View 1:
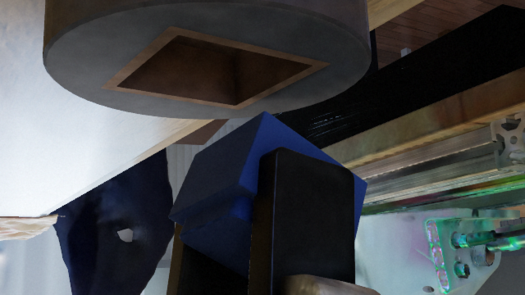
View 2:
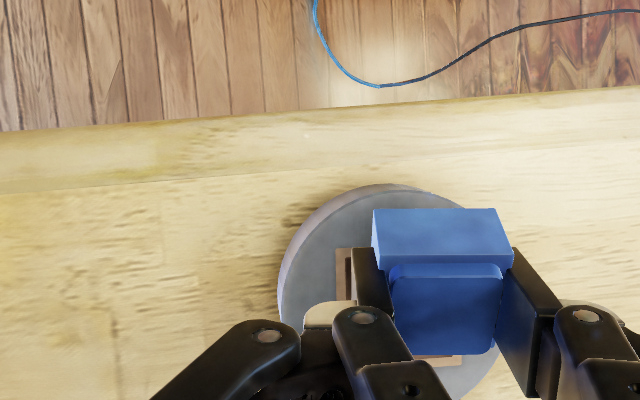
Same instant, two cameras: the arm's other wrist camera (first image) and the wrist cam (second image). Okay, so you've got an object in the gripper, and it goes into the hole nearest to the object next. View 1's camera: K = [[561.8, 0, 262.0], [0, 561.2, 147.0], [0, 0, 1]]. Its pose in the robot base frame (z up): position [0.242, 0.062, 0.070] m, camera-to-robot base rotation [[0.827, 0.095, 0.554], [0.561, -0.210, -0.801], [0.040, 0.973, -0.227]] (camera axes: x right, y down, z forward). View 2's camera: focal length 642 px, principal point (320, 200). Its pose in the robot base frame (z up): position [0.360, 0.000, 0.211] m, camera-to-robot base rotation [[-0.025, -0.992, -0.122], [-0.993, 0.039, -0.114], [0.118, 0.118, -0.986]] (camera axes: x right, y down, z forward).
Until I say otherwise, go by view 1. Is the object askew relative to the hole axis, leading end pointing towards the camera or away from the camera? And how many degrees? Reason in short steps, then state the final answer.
If it were straight, the object would be seen about 79° from end-on
It's seen about 59° from end-on
Its rear end leans 79 - 59 = 20° towards the camera, so its leading end points away from the camera
=> 20 deg away

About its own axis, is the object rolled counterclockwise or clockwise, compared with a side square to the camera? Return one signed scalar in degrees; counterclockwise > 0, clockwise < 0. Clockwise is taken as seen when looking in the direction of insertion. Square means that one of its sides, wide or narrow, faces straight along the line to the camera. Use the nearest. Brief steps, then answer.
Across its leading end, its midline runs from (226, 133) to (324, 199)
Square to the camera, that would run from (217, 147) to (339, 188)
So it's rolled about 28° clockwise
=> -28

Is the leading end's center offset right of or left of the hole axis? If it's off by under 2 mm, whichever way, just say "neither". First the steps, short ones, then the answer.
Leading end at (277, 168), hole at (211, 76)
Gap along the axis ≈ 19.3 mm
Pushed straight in, it lands at (274, 93)
Its miss has a component of 61.9 px right
Scale that way ≈ 4.13 px/mm
Offset = 61.9 / 4.13 = 15.0 mm
=> Right

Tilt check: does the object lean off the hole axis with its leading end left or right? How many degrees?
19 deg right

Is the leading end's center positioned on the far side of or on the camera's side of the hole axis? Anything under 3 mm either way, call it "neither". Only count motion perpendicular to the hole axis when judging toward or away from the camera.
Far side
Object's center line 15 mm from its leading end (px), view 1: (260, 220)
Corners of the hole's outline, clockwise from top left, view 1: (116, 86), (177, 34), (313, 65), (235, 105)
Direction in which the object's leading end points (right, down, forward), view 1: [0.28, -0.79, 0.54]
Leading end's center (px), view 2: (428, 255)
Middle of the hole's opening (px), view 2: (399, 308)
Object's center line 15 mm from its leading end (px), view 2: (437, 293)
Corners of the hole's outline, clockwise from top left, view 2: (345, 257), (452, 252), (452, 356), (347, 364)
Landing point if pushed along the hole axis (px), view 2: (410, 242)

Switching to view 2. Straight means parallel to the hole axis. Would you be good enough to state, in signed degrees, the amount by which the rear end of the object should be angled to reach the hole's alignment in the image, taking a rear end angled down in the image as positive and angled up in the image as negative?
-27°

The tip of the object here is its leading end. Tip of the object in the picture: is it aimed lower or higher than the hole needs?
higher
